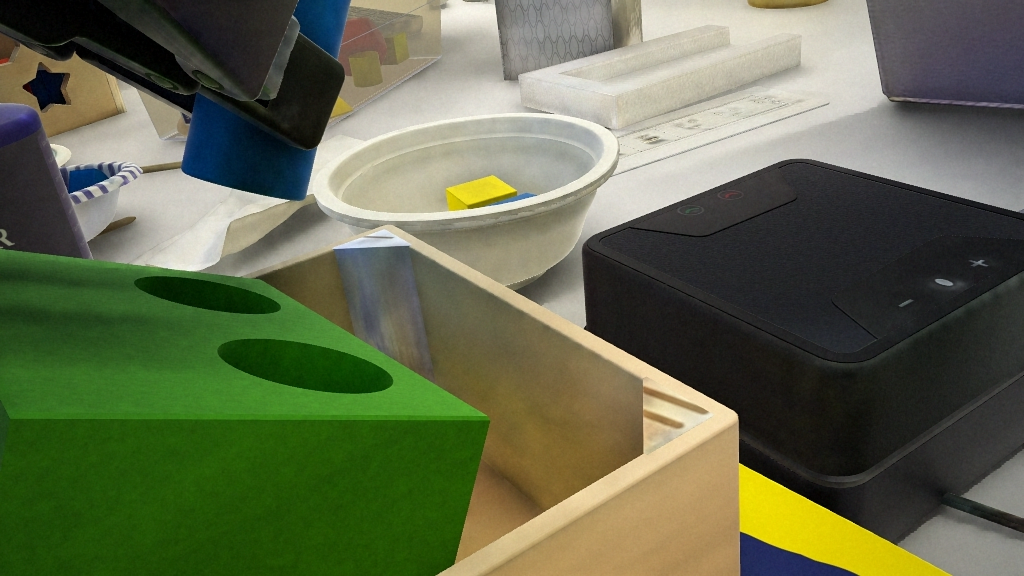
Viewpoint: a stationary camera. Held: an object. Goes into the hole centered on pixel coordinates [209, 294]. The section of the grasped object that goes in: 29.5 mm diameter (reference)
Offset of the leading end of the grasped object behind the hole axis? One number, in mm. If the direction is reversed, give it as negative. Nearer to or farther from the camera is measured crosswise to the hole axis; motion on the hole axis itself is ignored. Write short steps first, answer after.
Leading end at x=243, y=186, hole at x=209, y=294
Gap along the axis ≈ 22.1 mm
Pushed straight in, it lands at x=225, y=274
Its miss has a component of 22.1 px away from the viewer
Scale that way ≈ 0.82 px/mm
Offset = 22.1 / 0.82 = 27.0 mm
Answer: 27.0
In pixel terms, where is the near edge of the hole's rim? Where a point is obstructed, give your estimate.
x=206, y=309
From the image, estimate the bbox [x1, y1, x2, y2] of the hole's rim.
[134, 276, 280, 314]
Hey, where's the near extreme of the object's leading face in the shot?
x=243, y=191
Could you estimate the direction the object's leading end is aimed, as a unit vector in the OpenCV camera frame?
[-0.25, 0.96, 0.11]
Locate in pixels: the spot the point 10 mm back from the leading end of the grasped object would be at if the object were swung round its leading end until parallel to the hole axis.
x=252, y=146
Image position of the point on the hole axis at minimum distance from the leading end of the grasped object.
x=230, y=194
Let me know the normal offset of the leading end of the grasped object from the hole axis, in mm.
27.1 mm
